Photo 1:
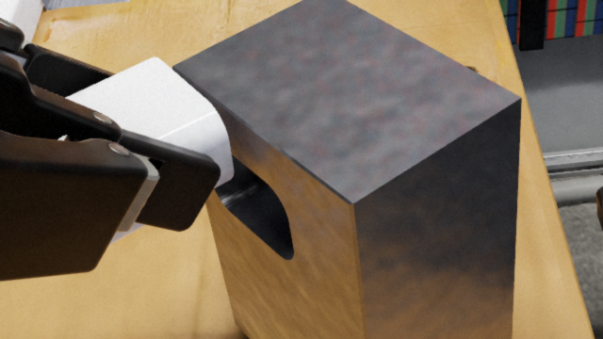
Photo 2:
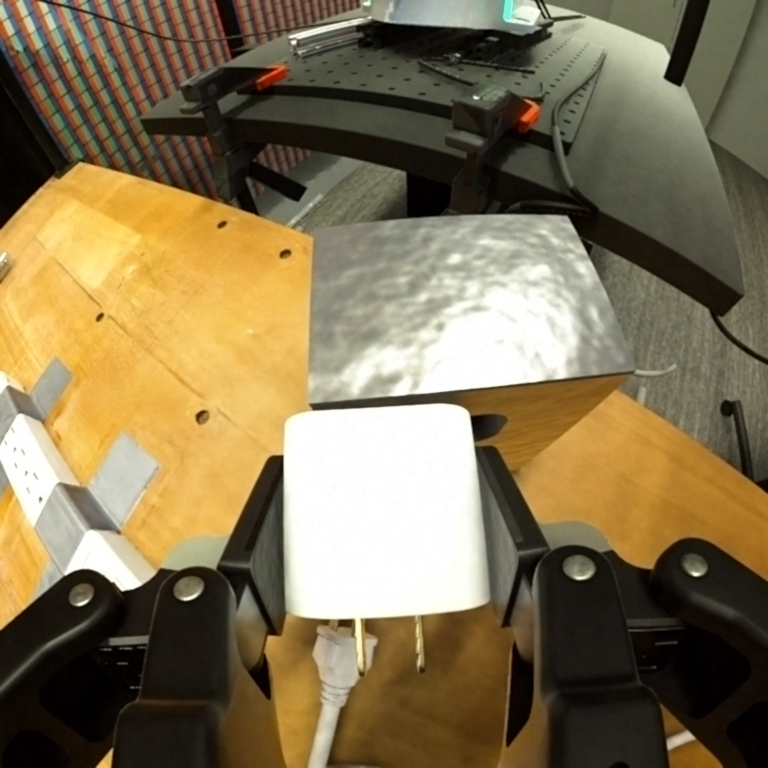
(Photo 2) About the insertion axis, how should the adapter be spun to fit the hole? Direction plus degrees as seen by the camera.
CCW 2.7°

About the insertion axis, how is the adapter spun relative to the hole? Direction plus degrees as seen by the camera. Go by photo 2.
CW 2.7°

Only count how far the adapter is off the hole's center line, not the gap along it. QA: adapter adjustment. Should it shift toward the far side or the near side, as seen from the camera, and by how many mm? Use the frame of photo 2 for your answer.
Far side, 24.6 mm

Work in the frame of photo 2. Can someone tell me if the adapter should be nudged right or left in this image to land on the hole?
It should be nudged right.

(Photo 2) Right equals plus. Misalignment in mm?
-14.8 mm
